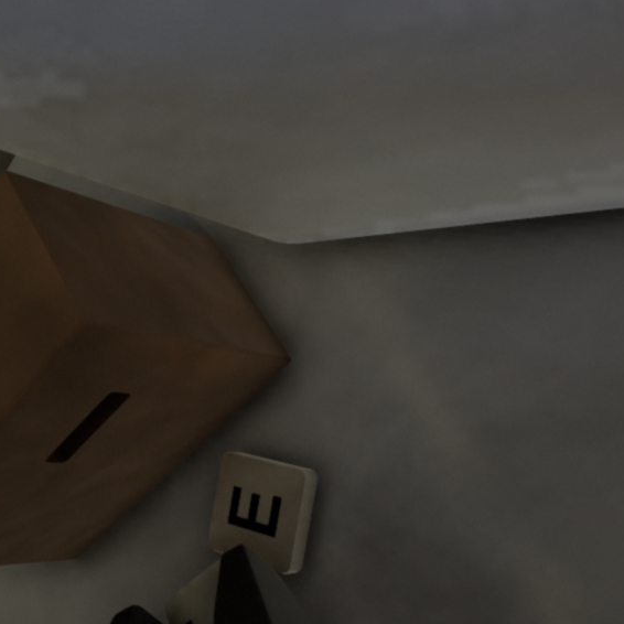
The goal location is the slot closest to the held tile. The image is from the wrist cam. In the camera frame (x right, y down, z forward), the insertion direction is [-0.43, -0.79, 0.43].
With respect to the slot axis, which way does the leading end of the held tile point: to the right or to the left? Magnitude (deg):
7° right
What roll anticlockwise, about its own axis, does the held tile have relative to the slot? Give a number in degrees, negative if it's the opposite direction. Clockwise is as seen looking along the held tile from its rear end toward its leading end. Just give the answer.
9
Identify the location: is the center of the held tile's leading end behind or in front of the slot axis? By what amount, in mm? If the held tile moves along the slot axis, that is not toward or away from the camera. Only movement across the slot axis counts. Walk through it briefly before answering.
Leading end at (202, 576), slot at (86, 428)
Gap along the axis ≈ 30.8 mm
Pushed straight in, it lands at (124, 427)
Its miss has a component of 15.5 px away from the viewer
Scale that way ≈ 2.55 px/mm
Offset = 15.5 / 2.55 = 6.1 mm
=> 6.1 mm behind
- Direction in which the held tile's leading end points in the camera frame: [-0.31, -0.84, 0.45]
